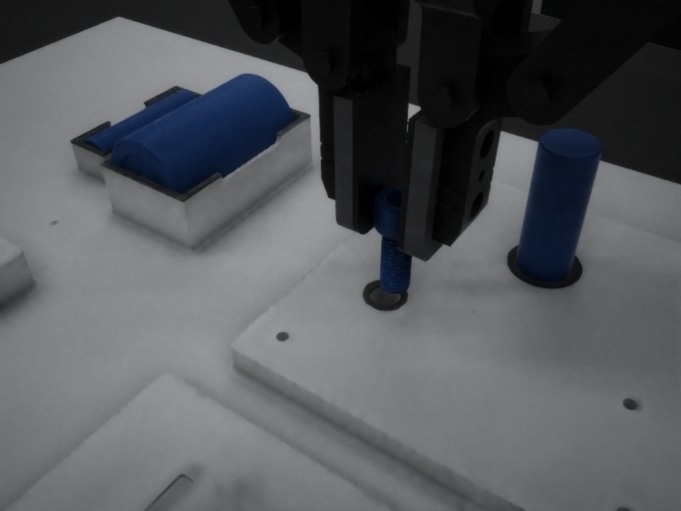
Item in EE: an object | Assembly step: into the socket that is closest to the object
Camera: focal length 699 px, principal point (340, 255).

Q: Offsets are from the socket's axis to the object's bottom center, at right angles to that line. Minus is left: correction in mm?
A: -2 mm

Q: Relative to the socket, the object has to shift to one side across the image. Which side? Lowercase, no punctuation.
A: left

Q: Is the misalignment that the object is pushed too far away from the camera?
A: No

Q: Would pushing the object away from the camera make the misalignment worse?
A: No

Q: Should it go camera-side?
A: No.
